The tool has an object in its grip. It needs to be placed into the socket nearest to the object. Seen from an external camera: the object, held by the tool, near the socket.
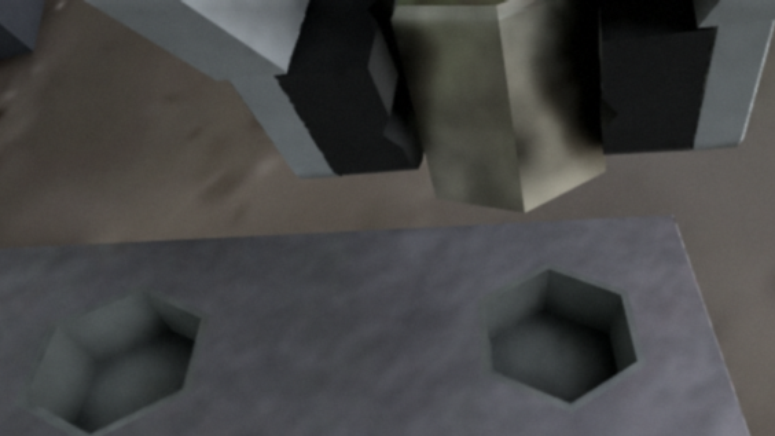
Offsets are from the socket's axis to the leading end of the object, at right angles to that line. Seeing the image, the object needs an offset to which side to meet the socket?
The right
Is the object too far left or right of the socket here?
left
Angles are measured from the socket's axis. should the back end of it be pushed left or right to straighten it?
right
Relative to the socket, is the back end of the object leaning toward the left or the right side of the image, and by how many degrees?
Toward the left side, 10 degrees
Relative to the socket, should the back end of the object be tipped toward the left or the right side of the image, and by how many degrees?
Toward the right side, 10 degrees
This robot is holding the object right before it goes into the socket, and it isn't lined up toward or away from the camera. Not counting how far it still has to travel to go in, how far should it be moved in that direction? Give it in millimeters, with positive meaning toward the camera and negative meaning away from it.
+1 mm
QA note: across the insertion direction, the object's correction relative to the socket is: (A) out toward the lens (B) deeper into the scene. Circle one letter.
A
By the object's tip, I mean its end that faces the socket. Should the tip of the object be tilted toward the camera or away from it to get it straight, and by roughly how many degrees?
Away from the camera, 10°
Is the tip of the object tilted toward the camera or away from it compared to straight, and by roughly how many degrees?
Toward the camera, 10°
